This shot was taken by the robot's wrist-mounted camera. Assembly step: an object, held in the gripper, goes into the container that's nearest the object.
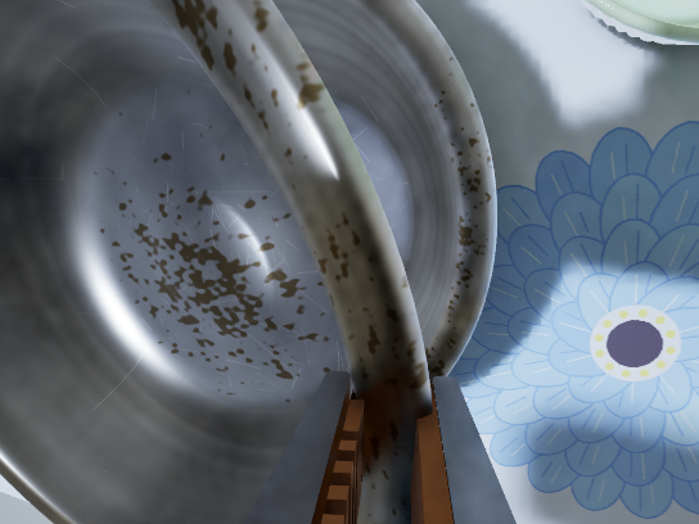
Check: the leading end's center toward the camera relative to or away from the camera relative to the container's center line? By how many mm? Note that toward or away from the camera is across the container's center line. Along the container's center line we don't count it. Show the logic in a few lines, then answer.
Leading end at x=211, y=267, container at x=235, y=228
Gap along the axis ≈ 20.1 mm
Pushed straight in, it lands at x=249, y=257
Its miss has a component of 5.7 px toward the camera
Scale that way ≈ 2.24 px/mm
Offset = 5.7 / 2.24 = 2.5 mm
Answer: toward, 2.5 mm
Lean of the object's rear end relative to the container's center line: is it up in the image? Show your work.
Leading end at x=211, y=267
50 mm back along its center line: x=47, y=337
If it were straight, that would be at x=52, y=307
The difference has a component of 30.3 px down in the image
At about 4.52 px/mm, that's 30.3 / 4.52 = 6.7 mm
Its rear end leans asin(6.7 / 50) = 8° that way, so its leading end points up in the image
Answer: no
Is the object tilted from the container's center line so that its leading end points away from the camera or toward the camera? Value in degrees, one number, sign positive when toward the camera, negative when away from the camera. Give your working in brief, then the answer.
If it were straight, the object would be seen about 42° from end-on
It's seen about 51° from end-on
Its rear end leans 51 - 42 = 9° away from the camera, so its leading end points toward the camera
Answer: 9
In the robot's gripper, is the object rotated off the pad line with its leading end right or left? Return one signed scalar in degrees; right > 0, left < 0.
22
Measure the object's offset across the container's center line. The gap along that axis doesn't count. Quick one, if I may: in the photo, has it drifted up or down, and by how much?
Down, 11.5 mm
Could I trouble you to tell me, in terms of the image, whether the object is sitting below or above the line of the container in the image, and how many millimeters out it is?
Below, 11.5 mm
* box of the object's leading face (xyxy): [96, 93, 348, 397]
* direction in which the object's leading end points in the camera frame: [0.39, -0.40, 0.83]
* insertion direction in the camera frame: [0.28, -0.27, 0.92]
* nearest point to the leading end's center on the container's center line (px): x=195, y=233
